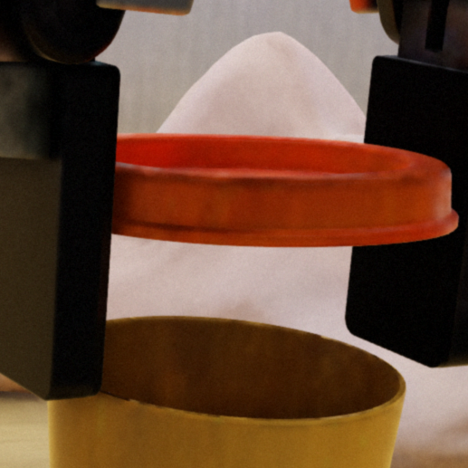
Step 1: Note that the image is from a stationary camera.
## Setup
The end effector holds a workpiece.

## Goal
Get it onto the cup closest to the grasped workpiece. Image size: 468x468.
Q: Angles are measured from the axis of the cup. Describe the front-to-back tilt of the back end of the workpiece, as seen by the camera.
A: Leaning away from the camera
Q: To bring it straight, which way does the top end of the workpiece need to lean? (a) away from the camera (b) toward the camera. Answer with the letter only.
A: b
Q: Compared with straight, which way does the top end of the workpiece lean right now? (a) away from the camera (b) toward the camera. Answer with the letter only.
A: a
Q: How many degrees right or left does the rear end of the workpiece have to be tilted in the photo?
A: 4.1° right.
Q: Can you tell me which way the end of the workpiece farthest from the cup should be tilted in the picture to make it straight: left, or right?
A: Right
